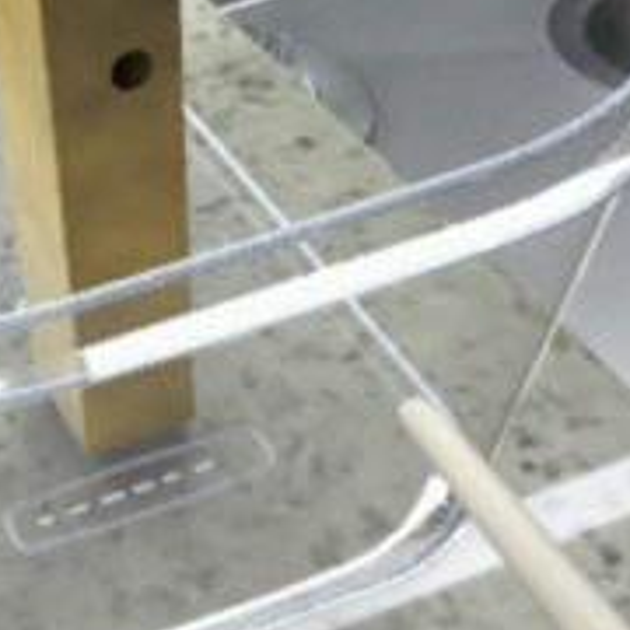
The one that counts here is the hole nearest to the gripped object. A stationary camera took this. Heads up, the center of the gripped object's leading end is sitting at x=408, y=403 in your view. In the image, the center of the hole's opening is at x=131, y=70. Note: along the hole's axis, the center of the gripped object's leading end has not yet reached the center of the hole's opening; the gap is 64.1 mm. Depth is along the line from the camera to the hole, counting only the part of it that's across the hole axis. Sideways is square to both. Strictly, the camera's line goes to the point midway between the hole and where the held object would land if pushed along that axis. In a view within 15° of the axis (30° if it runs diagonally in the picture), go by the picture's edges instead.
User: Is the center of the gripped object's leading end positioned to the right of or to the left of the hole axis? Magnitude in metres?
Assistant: left, 0.0023 m
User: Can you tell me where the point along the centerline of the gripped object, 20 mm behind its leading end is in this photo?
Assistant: x=547, y=573
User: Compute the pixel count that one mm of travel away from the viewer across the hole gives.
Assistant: 6.3
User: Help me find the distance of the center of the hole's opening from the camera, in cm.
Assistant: 17.8 cm
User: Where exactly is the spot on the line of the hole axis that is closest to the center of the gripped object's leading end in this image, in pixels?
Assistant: x=435, y=393
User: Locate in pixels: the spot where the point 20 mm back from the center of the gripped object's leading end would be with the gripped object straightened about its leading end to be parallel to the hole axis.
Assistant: x=553, y=563
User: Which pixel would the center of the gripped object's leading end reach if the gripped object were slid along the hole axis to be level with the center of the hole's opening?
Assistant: x=111, y=76
